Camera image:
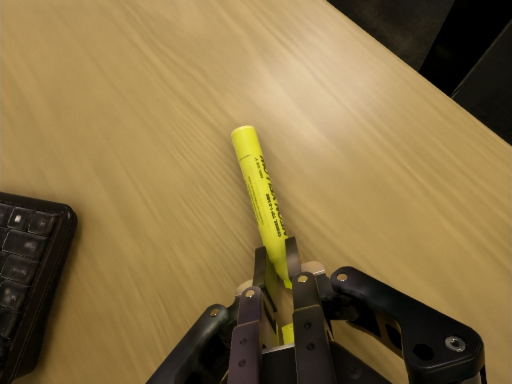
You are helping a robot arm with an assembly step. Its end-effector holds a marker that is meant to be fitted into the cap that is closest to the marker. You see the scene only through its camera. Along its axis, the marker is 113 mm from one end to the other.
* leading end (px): (292, 289)
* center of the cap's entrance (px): (292, 325)
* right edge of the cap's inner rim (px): (303, 322)
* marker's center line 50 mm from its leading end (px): (269, 214)
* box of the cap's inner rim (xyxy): [282, 322, 303, 329]
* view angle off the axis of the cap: 79 degrees
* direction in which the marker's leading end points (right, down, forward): [0.28, 0.94, -0.20]
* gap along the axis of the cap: 20.5 mm
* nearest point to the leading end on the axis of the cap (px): (283, 291)
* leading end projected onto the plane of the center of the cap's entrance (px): (301, 323)
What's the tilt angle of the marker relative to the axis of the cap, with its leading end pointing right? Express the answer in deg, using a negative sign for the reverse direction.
1
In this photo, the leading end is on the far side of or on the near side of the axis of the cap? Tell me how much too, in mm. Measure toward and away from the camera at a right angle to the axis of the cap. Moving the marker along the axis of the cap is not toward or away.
Hard to tell from this view: probably between 11.0 mm to the near side and 1.0 mm to the far side. A closer look or another angle would help.
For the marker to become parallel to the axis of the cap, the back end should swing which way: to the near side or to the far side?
far side
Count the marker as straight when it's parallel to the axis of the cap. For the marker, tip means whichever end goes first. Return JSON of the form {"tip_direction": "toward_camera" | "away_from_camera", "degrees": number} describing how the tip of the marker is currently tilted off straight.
{"tip_direction": "away_from_camera", "degrees": 4}
